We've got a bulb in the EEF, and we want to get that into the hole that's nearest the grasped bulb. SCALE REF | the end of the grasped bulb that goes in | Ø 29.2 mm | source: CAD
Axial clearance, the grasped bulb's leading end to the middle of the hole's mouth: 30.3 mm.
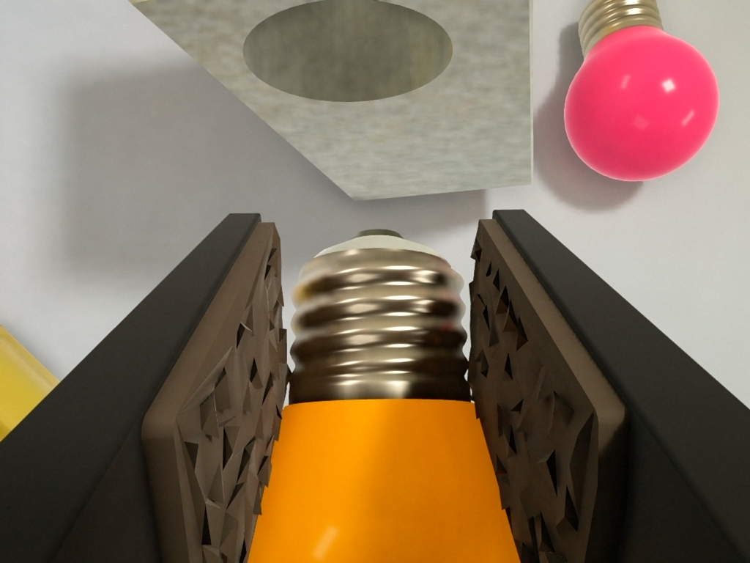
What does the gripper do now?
Tilt the bulb's rear end 8° farther from the camera, pivoting on its leading end. Shift the bulb 3.7 mm left and 6.1 mm farther from the camera. Then guide it straight in.
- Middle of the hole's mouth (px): (348, 58)
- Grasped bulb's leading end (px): (377, 233)
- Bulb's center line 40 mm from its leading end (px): (381, 522)
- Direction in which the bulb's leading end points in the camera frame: [-0.01, -0.97, 0.26]
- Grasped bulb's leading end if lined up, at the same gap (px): (353, 241)
